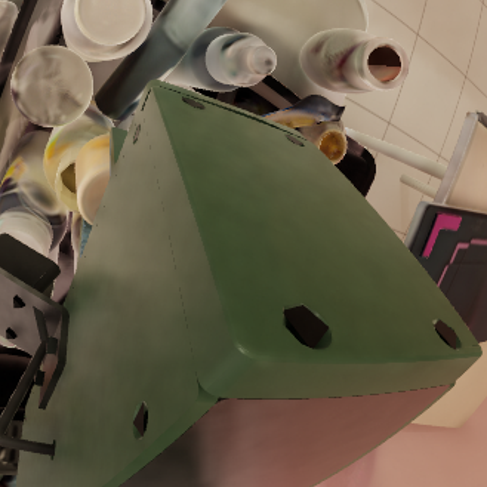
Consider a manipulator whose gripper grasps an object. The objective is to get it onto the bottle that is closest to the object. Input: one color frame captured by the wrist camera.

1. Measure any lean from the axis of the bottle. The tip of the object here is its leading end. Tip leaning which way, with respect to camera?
Toward the camera.

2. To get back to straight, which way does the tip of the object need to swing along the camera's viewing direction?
Away from the camera

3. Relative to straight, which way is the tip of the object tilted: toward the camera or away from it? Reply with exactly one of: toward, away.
toward

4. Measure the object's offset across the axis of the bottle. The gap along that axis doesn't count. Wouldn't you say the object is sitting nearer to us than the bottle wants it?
Yes

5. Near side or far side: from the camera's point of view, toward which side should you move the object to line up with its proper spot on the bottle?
Far side

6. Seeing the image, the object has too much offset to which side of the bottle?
The right

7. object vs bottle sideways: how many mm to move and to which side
16.3 mm, left

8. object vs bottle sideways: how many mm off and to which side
16.3 mm, right
